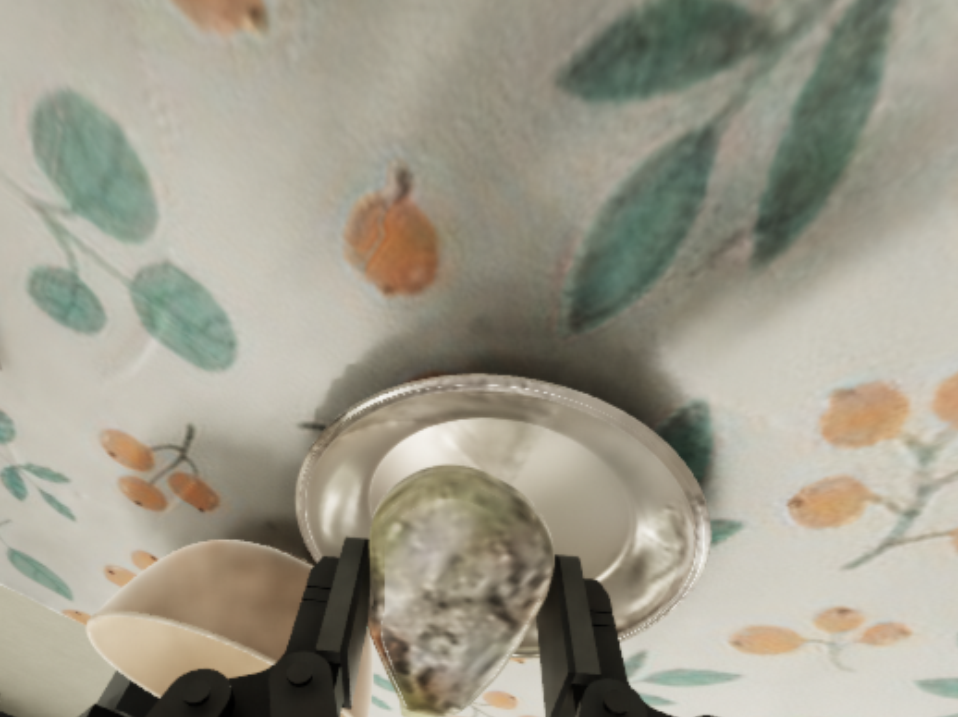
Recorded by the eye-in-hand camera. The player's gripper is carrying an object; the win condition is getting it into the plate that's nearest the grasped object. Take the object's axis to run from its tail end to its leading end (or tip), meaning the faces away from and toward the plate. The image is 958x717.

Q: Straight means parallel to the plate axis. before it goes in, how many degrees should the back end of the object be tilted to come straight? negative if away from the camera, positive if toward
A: -14.3°
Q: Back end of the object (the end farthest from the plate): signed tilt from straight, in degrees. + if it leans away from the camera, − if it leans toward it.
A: -14.3°
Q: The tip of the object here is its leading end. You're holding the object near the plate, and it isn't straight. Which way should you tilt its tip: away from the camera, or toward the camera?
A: toward
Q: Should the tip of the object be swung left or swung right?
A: It should be swung right.
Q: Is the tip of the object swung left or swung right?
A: It's swung left.
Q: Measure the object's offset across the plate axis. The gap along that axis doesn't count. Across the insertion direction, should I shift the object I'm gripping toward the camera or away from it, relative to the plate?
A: I should shift it away from the camera.
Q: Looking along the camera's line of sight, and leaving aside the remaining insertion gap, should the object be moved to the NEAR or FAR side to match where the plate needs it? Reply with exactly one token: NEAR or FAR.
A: FAR
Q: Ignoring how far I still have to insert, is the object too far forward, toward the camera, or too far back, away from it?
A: It's too far forward.
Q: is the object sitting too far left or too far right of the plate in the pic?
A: too far left
